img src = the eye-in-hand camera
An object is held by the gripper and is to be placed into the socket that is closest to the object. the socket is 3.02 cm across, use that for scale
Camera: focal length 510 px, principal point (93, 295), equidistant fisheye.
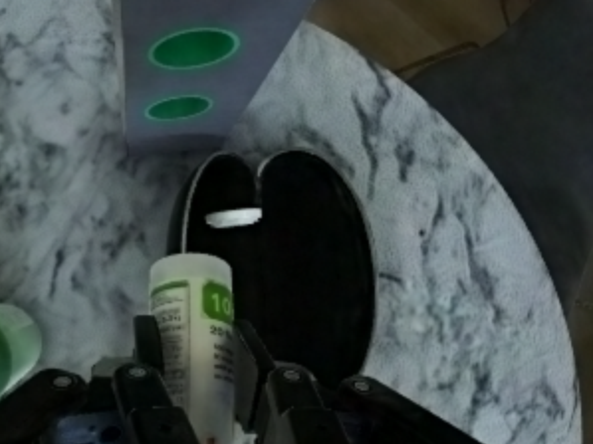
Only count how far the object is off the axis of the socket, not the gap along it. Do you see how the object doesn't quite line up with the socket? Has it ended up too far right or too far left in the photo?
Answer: It's ended up too far left.
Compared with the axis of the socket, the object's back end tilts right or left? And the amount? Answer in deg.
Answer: 5 degrees left
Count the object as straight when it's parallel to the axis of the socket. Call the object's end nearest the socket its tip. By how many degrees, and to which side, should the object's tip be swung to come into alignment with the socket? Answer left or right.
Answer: 5 degrees, left
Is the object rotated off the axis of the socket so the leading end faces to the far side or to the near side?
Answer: Far side
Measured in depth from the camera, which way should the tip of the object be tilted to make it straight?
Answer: Toward the camera
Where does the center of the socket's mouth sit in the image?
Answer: (193, 49)
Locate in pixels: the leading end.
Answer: (190, 272)
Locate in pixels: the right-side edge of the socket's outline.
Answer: (234, 44)
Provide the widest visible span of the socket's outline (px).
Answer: 82
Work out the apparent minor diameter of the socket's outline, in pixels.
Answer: 34
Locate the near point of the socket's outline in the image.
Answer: (191, 31)
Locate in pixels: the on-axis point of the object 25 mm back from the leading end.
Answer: (191, 340)
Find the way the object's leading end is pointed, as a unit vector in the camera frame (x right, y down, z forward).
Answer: [0.07, -0.91, 0.40]
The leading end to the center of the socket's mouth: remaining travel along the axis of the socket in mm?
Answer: 80.1 mm
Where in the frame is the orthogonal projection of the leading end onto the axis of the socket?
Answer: (232, 266)
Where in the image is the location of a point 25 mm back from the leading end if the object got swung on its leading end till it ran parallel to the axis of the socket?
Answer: (199, 343)
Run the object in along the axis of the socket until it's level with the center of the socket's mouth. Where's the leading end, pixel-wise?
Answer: (155, 59)
